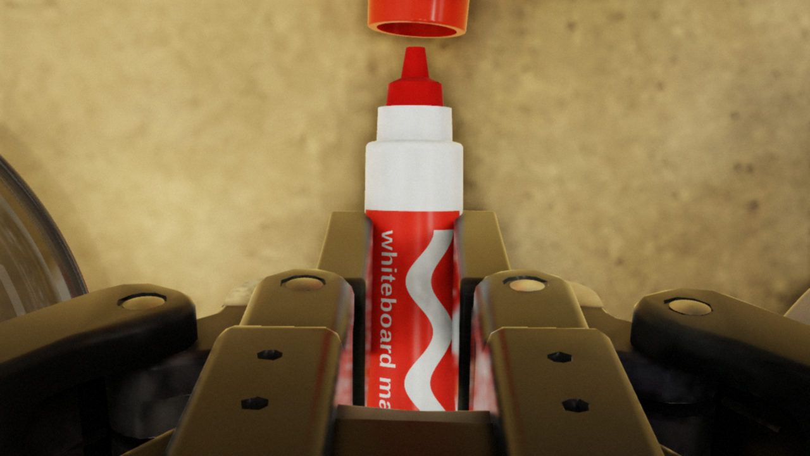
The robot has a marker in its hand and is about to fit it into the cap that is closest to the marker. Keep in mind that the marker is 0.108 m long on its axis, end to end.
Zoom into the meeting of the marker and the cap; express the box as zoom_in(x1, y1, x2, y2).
zoom_in(260, 0, 560, 300)
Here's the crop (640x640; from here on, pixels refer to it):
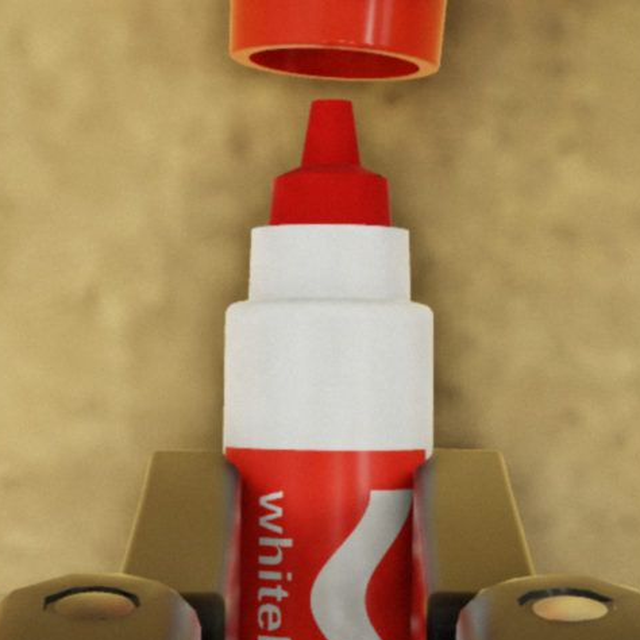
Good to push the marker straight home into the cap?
Not yet. Tilt the marker's tail end 3 degrees left, pivoting on its leading end. Then push it straight in.
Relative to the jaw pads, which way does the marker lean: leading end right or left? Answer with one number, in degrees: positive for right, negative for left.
-1
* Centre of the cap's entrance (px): [334, 63]
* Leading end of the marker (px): [331, 102]
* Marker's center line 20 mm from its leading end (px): [329, 358]
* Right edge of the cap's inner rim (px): [420, 69]
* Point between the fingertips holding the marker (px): [326, 577]
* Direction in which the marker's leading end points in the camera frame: [0.01, -1.00, -0.05]
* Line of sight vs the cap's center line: 81 degrees
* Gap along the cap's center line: 2.9 mm
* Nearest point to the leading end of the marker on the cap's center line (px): [331, 101]
